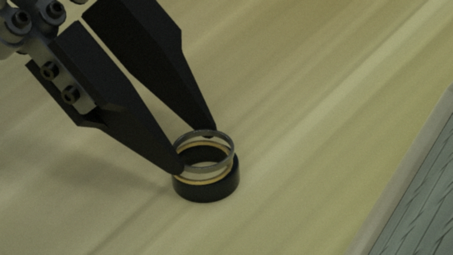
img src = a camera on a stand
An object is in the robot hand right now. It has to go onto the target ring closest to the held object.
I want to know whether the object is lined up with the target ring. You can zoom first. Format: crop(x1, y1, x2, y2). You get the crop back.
crop(110, 90, 250, 230)
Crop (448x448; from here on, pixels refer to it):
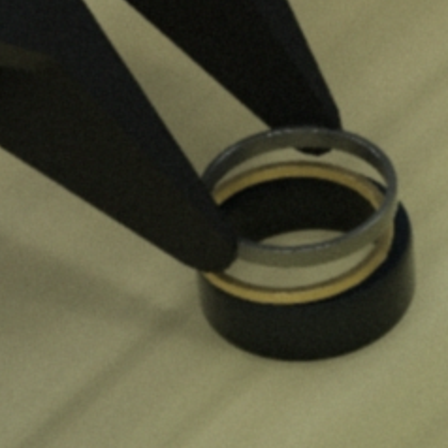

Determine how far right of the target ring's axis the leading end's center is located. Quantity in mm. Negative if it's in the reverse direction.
1.0

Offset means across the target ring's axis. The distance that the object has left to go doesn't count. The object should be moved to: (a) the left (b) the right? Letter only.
a

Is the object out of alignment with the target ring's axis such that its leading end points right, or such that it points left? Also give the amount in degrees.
0°

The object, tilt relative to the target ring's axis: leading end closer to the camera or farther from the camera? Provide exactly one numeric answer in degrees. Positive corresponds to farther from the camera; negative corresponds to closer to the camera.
-1
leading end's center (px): (298, 204)
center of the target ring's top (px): (290, 224)
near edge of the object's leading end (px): (304, 268)
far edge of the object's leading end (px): (292, 142)
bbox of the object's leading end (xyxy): [198, 142, 399, 269]
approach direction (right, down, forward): [0.06, 0.78, 0.62]
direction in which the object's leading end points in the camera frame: [0.07, 0.79, 0.61]
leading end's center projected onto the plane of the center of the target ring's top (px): (300, 225)
